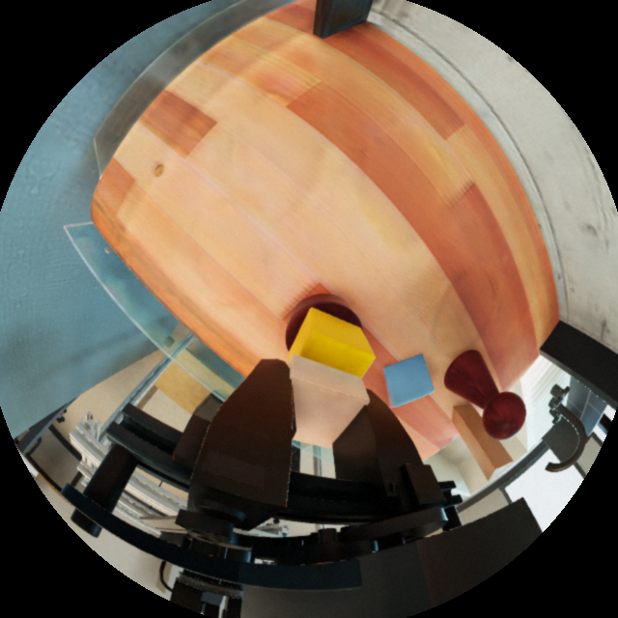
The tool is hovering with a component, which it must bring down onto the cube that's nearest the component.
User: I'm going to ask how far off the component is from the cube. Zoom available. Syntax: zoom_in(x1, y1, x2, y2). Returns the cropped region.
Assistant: zoom_in(230, 310, 410, 490)
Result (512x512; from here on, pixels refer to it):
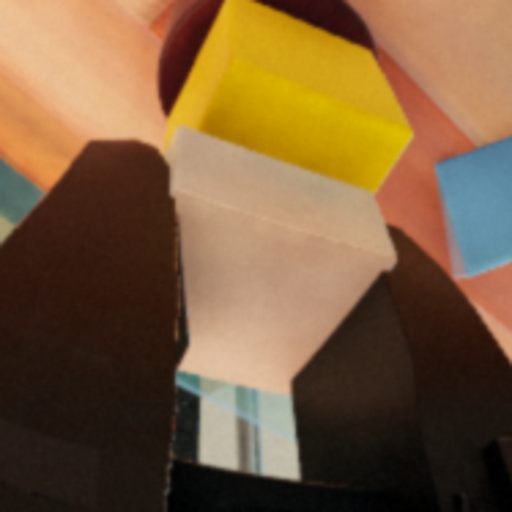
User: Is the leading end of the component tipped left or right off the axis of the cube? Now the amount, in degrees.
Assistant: 1° left
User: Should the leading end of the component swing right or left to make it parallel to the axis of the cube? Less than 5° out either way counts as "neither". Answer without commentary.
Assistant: neither
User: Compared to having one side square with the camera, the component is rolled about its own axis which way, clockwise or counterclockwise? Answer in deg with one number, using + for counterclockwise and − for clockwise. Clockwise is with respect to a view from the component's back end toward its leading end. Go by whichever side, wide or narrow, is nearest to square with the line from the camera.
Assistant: -27
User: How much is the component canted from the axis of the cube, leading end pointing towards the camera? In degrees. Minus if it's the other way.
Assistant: -1
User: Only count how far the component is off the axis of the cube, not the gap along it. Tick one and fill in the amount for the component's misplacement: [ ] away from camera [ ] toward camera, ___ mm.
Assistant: Away from camera, 5 mm
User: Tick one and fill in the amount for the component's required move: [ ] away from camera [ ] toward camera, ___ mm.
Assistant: Toward camera, 5 mm
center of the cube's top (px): x=282, y=180
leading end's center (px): x=235, y=237
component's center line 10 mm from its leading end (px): x=238, y=287
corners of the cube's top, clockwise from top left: x=232, y=58, x=419, y=133, x=322, y=275, x=150, y=220
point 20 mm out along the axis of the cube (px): x=297, y=280
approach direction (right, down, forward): [-0.01, -0.33, 0.94]
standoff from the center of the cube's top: 5 mm
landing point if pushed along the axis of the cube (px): x=235, y=215
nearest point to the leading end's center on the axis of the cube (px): x=285, y=202
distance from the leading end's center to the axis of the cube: 9 mm
